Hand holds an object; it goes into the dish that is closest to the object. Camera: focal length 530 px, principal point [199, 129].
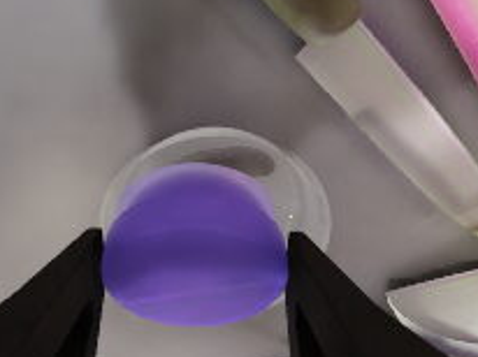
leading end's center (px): [196, 215]
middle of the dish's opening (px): [214, 232]
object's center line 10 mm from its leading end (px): [195, 251]
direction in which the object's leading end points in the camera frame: [0.02, -0.68, 0.73]
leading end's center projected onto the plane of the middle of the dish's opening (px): [196, 200]
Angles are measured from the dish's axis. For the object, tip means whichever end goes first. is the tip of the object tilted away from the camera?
no
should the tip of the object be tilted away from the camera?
yes
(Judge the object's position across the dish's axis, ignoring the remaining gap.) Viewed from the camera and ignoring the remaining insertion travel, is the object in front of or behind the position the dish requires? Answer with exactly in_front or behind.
in_front
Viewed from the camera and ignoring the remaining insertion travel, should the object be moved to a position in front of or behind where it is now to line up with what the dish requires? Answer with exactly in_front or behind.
behind
